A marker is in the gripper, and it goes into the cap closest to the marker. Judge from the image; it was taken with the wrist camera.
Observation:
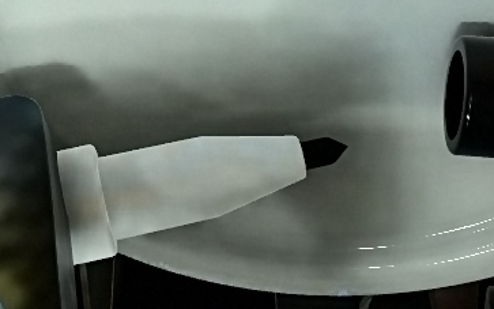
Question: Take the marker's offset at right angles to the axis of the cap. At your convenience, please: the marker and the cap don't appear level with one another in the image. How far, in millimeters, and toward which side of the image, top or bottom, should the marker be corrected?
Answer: Toward the top, 5 mm
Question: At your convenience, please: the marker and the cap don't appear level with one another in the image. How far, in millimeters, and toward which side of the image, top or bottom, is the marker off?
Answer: Toward the bottom, 5 mm
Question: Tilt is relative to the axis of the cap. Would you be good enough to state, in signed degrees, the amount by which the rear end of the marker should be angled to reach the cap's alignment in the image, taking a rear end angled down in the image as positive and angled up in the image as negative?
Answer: -16.5°
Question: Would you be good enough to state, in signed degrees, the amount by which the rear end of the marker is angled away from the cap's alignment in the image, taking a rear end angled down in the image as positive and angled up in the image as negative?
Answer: +16.5°
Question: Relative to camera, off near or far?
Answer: Far
